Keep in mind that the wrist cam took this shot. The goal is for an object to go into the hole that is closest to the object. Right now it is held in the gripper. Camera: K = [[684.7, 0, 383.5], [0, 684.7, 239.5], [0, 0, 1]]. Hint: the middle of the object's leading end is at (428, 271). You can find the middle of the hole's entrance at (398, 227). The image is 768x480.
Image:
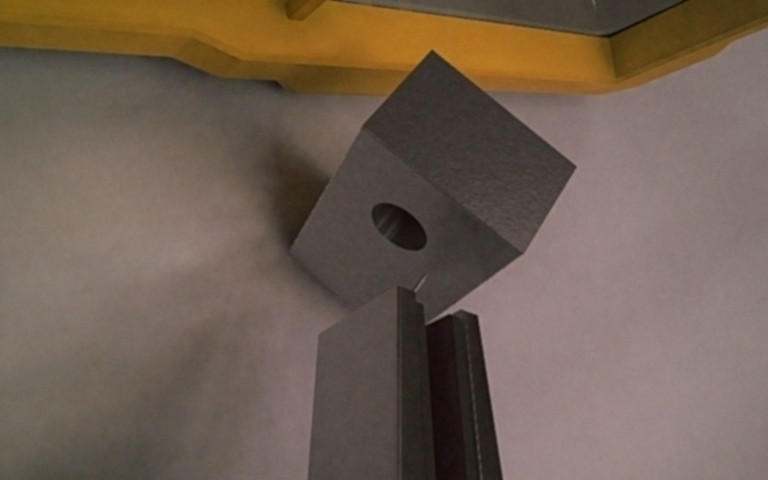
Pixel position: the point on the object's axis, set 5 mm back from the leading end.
(415, 289)
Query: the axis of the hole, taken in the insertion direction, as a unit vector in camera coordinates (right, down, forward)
[0.52, -0.68, 0.52]
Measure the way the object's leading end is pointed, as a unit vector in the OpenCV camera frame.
[0.55, -0.70, 0.45]
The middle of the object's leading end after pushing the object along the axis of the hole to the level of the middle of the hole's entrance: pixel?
(429, 269)
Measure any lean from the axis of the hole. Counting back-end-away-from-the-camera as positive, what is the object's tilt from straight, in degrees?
4 degrees
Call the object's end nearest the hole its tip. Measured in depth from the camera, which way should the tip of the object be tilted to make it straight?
Away from the camera
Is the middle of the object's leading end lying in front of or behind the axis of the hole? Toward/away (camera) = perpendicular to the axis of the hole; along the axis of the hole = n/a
Behind
